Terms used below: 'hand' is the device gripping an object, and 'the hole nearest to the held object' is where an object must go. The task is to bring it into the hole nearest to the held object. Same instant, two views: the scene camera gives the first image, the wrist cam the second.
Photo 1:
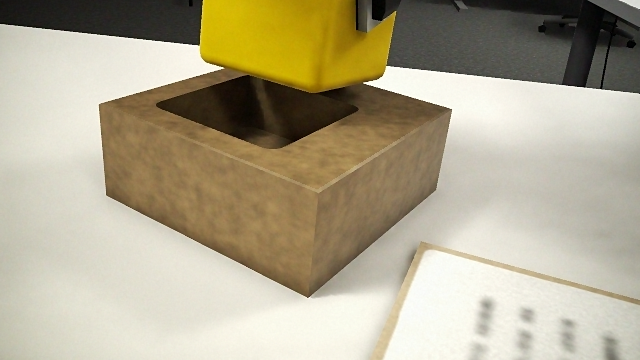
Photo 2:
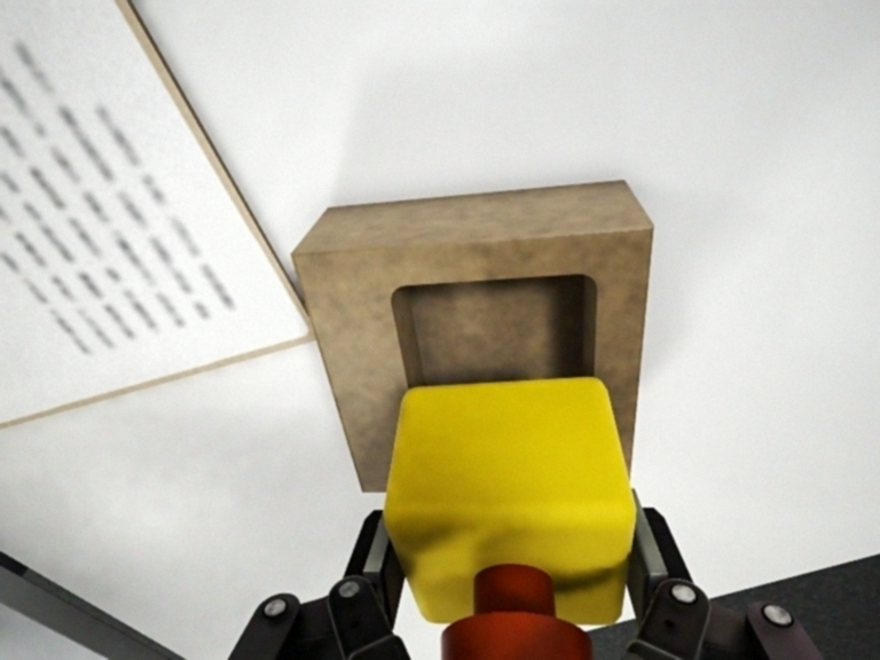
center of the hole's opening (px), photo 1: (260, 106)
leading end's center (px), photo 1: (294, 72)
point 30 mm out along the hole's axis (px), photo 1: (263, 43)
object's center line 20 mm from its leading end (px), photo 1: (299, 31)
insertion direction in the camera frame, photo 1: [-0.09, 0.89, 0.46]
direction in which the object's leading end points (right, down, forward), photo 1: [-0.14, 0.92, 0.36]
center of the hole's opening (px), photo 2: (496, 364)
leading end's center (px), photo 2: (507, 439)
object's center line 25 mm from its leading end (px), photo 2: (509, 496)
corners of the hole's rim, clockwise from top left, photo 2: (387, 286), (597, 272), (592, 432), (417, 436)
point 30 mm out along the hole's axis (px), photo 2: (496, 419)
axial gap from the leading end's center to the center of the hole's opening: 10.2 mm
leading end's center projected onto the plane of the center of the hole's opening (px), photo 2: (507, 421)
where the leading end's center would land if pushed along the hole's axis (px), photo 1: (292, 91)

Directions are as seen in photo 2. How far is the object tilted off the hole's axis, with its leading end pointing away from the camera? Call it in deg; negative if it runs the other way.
-7

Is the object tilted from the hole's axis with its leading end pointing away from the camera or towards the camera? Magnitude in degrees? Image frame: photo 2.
7 degrees towards

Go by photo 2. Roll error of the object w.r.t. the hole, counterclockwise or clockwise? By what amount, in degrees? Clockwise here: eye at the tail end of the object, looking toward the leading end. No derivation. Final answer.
1 degree counterclockwise

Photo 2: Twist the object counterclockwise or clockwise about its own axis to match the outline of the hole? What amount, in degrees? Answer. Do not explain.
1 degree clockwise

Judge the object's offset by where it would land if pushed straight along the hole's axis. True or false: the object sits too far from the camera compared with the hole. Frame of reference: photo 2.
True

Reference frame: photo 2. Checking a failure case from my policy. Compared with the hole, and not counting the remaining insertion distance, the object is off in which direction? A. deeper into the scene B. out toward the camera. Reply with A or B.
A

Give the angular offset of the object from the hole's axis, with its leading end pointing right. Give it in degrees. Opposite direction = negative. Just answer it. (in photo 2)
-1
